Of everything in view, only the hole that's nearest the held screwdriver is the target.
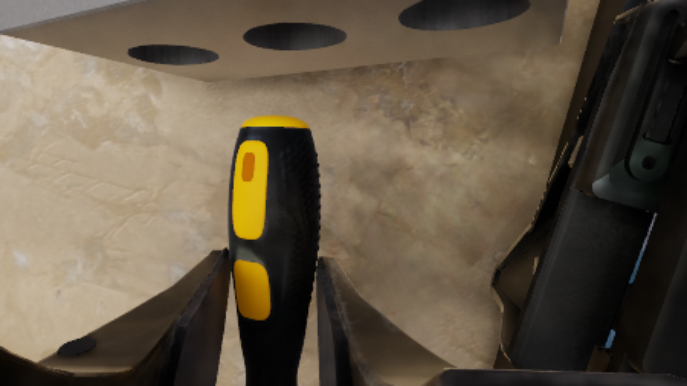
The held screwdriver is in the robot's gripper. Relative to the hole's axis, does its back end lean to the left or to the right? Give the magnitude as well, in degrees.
Left, 1°
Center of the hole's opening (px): [294, 38]
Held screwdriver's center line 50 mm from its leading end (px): [273, 275]
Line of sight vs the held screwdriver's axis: 85°
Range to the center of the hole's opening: 14.5 cm
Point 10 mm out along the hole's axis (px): [295, 71]
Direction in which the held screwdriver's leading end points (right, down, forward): [0.02, -1.00, -0.03]
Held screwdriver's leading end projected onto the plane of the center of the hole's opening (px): [275, 40]
